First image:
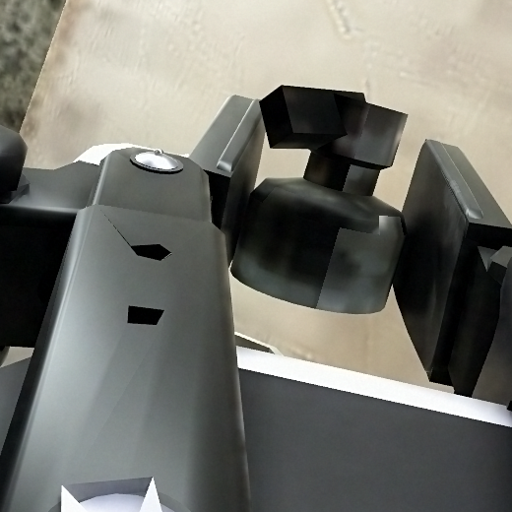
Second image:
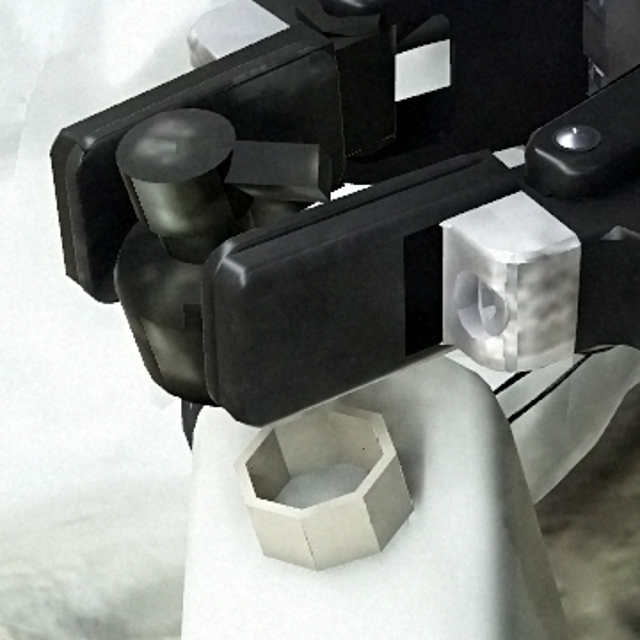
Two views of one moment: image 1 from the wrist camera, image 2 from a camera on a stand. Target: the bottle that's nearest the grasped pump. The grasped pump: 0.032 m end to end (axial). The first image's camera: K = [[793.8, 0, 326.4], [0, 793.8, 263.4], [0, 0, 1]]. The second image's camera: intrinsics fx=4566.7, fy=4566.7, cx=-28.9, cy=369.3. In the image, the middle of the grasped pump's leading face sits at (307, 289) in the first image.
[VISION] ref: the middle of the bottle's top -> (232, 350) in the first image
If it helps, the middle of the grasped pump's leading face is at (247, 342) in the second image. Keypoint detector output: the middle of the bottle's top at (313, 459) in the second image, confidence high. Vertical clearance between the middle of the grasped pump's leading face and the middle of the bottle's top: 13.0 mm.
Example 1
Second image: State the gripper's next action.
Shift the grasped pump 3 mm to the right and 8 mm nearer to the camera. Then guide it straight on.
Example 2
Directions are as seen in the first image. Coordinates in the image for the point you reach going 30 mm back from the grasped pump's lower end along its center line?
(362, 103)
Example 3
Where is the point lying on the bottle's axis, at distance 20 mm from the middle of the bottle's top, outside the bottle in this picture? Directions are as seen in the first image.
(265, 232)
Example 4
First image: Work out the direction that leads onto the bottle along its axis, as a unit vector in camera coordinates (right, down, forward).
[-0.27, 0.94, 0.20]
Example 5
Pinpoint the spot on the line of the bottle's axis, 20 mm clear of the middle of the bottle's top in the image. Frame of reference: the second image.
(271, 333)
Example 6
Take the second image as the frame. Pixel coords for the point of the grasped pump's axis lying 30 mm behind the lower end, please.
(175, 148)
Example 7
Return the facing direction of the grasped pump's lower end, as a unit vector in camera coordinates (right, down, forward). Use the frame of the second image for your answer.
[0.31, 0.73, 0.61]
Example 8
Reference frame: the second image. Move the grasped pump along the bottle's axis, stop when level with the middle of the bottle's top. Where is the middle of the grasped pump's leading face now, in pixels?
(275, 424)
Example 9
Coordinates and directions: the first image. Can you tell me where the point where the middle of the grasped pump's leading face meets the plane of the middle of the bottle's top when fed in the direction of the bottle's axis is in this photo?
(285, 365)
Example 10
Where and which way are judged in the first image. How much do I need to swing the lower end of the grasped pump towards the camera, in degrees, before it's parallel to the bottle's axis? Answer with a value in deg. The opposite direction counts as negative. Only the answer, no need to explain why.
-1.1
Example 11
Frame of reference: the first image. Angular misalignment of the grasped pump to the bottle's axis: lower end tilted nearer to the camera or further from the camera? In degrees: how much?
nearer, 1.1 deg
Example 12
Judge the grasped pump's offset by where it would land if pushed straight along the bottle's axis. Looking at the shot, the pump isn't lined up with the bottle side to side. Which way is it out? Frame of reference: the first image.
Right
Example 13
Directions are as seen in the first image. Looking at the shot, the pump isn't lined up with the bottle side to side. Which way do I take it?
Left
